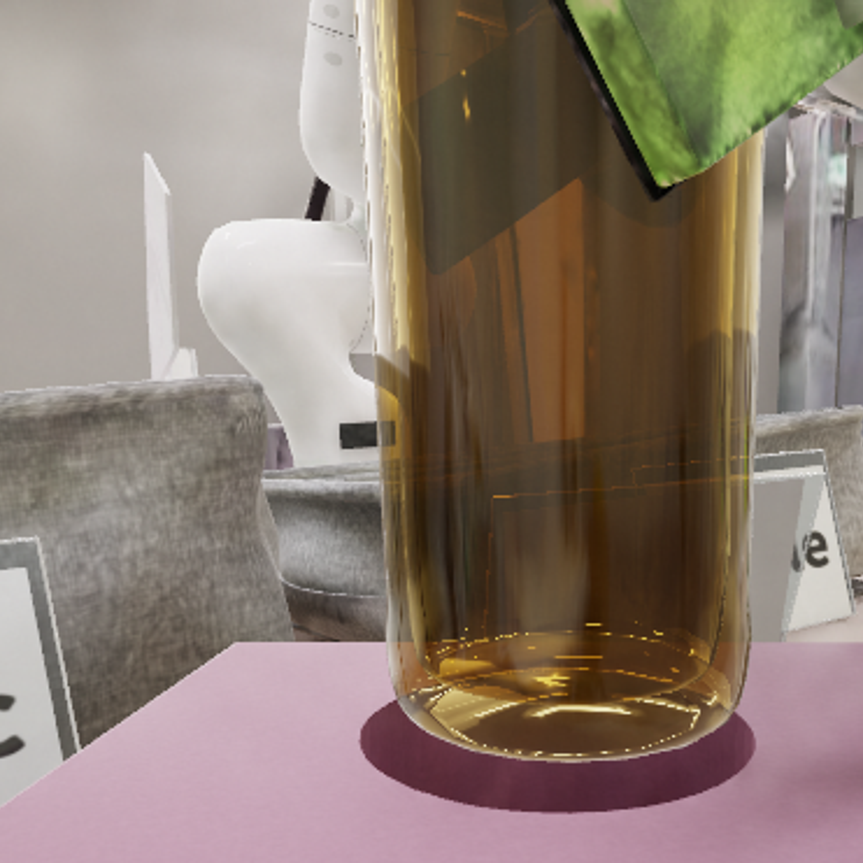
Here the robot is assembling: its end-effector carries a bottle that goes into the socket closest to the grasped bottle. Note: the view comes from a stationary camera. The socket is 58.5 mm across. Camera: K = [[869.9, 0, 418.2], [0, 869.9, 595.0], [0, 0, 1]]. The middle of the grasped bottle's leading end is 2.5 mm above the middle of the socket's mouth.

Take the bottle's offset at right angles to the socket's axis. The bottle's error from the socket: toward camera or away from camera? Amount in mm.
Away from camera, 1.7 mm.

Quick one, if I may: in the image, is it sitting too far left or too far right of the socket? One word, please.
right

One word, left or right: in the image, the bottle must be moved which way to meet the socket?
left

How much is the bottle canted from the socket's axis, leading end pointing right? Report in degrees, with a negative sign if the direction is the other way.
0

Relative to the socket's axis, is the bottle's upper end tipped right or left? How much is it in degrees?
0°

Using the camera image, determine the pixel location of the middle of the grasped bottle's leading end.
(562, 707)

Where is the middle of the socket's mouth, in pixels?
(550, 726)

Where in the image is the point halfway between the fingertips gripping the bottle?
(464, 174)

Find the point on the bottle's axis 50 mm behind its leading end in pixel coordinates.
(559, 372)

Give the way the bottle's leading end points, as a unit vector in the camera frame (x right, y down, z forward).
[0.04, 0.98, 0.20]

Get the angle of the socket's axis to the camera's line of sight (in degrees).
69°

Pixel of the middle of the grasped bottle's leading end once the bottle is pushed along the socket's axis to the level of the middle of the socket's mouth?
(563, 722)
